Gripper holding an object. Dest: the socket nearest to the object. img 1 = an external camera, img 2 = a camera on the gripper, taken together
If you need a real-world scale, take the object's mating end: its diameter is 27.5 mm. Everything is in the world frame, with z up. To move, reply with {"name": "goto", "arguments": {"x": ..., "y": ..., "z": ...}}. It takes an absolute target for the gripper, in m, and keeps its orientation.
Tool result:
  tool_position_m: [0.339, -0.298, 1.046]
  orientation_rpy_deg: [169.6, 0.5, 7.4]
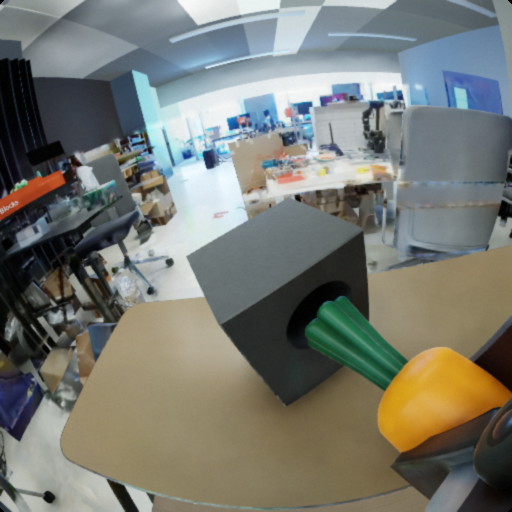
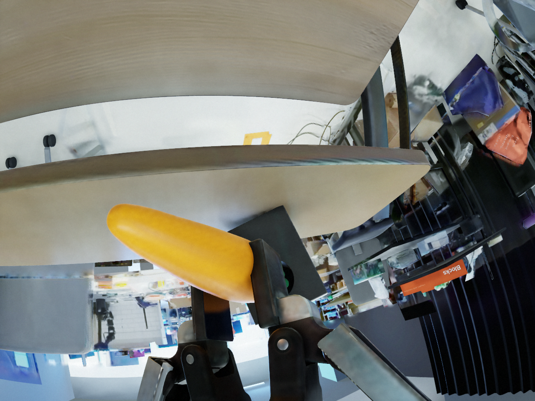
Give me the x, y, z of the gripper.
[0.339, -0.298, 1.046]
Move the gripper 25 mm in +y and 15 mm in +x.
{"name": "goto", "arguments": {"x": 0.354, "y": -0.273, "z": 1.046}}
